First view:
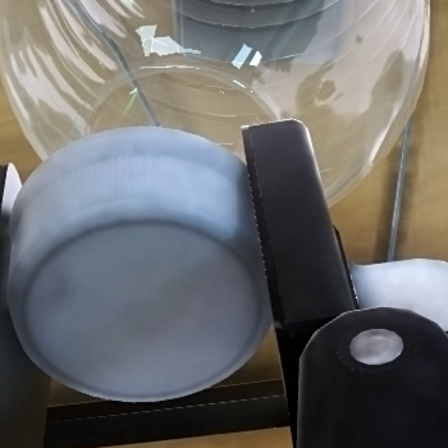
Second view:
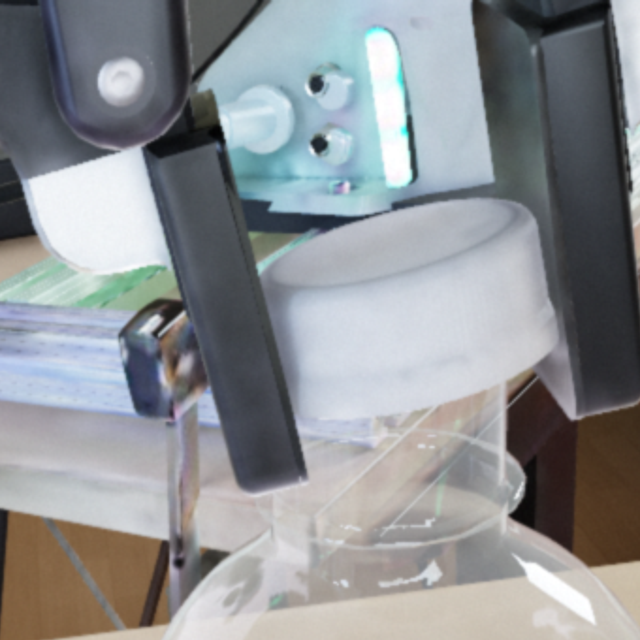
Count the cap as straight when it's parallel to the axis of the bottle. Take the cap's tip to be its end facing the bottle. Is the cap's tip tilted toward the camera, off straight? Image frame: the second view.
Yes.
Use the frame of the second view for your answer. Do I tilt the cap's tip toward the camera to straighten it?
No.
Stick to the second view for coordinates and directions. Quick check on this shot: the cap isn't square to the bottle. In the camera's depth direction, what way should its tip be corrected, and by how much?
Away from the camera, 2°
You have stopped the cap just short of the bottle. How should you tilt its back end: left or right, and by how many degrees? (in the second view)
Right, 9°
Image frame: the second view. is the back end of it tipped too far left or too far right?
left
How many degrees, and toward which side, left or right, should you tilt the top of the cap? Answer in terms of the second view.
9 degrees, right
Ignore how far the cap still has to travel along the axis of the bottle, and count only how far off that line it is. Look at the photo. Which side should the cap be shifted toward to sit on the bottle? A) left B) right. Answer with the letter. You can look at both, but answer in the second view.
A
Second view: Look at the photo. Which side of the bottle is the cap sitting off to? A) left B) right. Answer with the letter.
B
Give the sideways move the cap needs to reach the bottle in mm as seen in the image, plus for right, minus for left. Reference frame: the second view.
-2.7 mm
